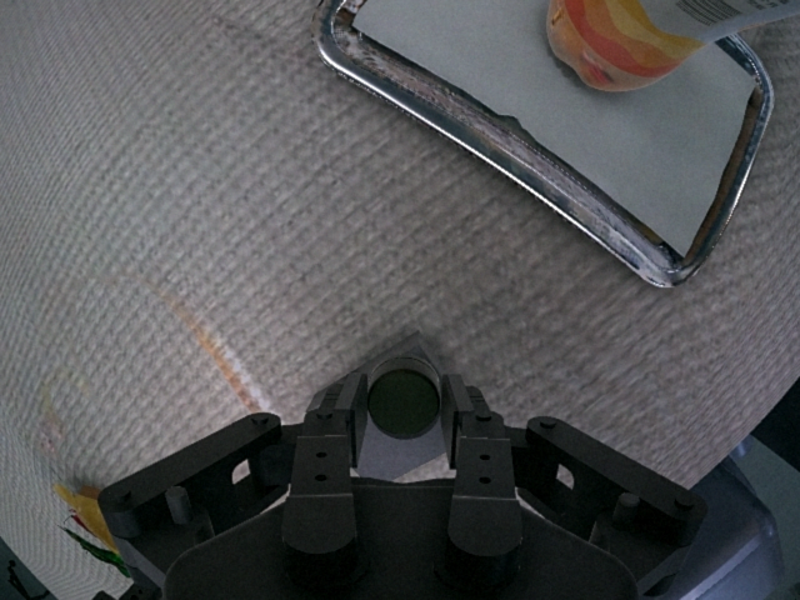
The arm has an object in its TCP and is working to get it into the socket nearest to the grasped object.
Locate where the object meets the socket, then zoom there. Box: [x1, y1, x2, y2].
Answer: [300, 210, 570, 480]
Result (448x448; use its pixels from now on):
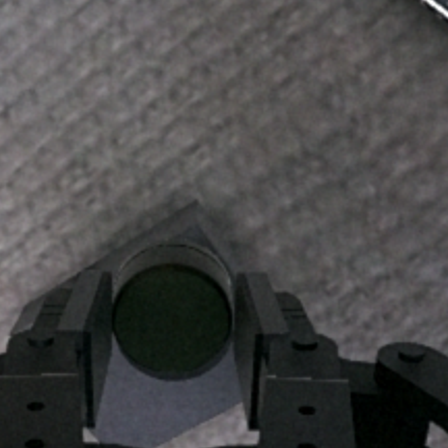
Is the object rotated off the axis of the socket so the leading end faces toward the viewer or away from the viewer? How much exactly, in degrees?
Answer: 0 deg
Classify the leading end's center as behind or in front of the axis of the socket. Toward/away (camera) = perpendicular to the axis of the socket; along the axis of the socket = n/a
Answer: In front
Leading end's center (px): [172, 293]
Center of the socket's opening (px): [173, 331]
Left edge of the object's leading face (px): [113, 290]
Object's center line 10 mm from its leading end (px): [172, 309]
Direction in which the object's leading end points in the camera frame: [0.02, -0.20, 0.98]
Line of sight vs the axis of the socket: 27 deg
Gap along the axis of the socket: 16 mm
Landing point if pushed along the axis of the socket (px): [173, 271]
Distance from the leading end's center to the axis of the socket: 20 mm
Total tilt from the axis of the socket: 0 deg
